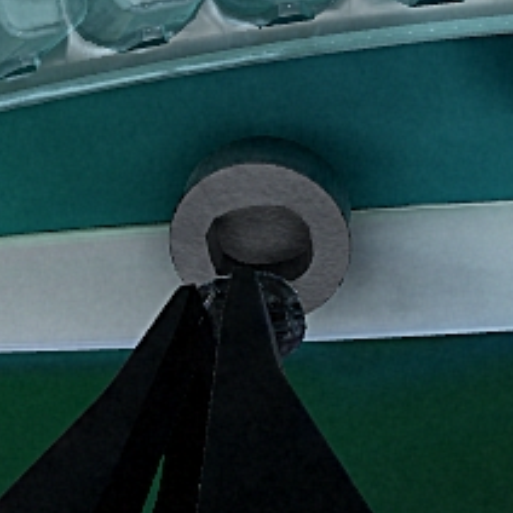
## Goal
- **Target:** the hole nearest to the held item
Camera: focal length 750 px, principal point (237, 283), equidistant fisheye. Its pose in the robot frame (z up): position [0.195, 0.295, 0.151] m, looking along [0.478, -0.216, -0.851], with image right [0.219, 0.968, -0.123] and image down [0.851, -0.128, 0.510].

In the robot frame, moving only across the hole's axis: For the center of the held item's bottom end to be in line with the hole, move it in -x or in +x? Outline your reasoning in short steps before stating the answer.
Move right ≈ -0.1 mm, along [0.38, 0.93, 0.00]
Move away from the camera ≈ 3.5 mm, along [0.93, -0.38, 0.00]
x: -0.1 × 0.38 + 3.5 × 0.93 = 3.2 mm
Final answer: +x
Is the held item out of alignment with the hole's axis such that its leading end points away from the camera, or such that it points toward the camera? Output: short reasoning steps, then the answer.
If it were straight, the held item would be seen about 34° from end-on
It's seen about 27° from end-on
Its rear end leans 34 - 27 = 7° toward the camera, so its leading end points away from the camera
Final answer: away
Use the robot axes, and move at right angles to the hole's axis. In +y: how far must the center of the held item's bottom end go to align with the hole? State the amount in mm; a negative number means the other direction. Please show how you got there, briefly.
Move right ≈ -0.1 mm, along [0.38, 0.93, 0.00]
Move away from the camera ≈ 3.5 mm, along [0.93, -0.38, 0.00]
y: -0.1 × 0.93 + 3.5 × -0.38 = -1.4 mm
Final answer: -1.4
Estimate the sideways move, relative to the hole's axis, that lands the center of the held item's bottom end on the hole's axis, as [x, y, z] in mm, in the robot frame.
[3.2, -1.4, 0.0]
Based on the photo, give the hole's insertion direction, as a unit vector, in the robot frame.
[0.00, 0.00, -1.00]
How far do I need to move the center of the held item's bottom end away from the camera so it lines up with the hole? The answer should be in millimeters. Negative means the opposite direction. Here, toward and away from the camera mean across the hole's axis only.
+3.5
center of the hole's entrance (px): (259, 248)
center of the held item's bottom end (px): (244, 321)
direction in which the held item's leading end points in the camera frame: [0.10, -0.40, 0.91]
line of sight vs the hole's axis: 29°
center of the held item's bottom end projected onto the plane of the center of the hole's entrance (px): (262, 235)
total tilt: 7°
